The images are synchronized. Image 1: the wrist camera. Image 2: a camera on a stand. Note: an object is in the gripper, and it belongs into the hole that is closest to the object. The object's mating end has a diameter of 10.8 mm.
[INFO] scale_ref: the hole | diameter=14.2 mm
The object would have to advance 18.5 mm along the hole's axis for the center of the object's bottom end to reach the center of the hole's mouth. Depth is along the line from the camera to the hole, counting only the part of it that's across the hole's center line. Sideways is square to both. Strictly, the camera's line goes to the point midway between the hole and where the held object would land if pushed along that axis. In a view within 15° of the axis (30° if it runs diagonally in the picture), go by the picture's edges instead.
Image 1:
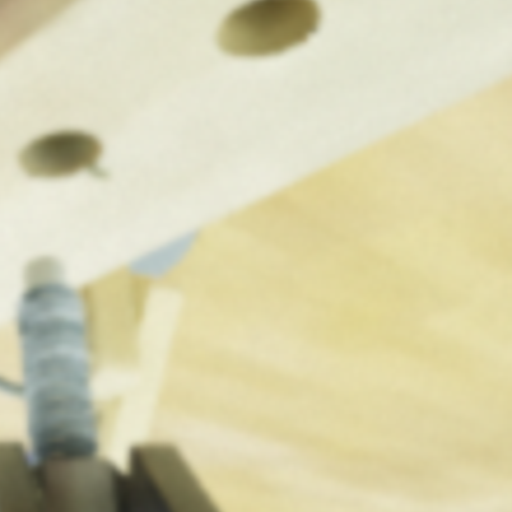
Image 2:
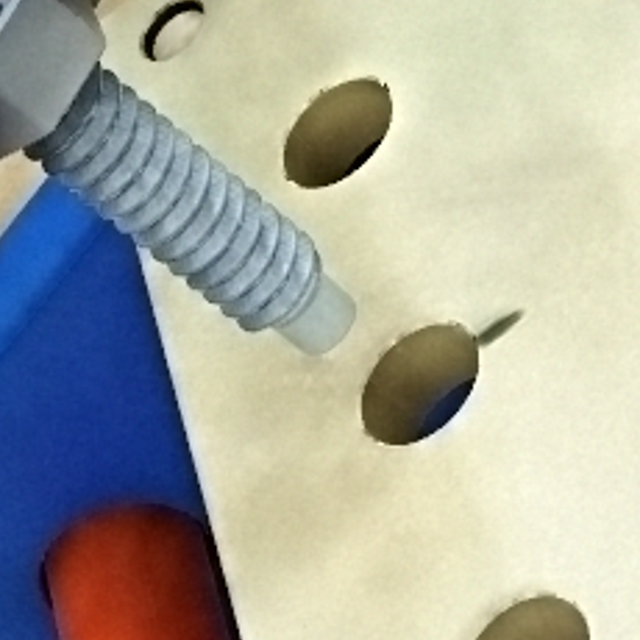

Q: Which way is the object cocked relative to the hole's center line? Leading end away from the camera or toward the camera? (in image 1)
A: away
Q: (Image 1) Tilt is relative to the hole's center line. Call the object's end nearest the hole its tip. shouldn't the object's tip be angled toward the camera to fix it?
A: yes
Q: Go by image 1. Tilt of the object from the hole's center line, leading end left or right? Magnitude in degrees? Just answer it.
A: left, 1°
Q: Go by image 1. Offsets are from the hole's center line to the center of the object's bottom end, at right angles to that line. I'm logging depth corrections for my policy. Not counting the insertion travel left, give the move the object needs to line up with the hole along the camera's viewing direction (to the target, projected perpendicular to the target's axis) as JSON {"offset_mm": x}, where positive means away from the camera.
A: {"offset_mm": -4}
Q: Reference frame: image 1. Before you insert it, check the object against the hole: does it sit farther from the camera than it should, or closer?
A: Farther
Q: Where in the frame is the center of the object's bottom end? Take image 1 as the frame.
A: (43, 267)
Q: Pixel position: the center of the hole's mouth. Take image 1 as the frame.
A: (60, 156)
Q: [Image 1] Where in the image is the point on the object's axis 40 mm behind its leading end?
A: (67, 475)
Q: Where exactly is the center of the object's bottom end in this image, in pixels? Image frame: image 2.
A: (330, 327)
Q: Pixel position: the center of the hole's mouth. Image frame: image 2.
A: (418, 382)
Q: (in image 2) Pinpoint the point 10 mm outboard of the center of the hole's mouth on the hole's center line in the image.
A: (363, 331)
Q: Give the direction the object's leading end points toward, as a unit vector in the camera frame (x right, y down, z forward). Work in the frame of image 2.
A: [0.61, 0.54, 0.58]
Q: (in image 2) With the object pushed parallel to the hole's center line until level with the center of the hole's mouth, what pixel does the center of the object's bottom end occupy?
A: (435, 423)
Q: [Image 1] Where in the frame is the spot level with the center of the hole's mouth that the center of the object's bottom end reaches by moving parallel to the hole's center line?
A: (35, 173)
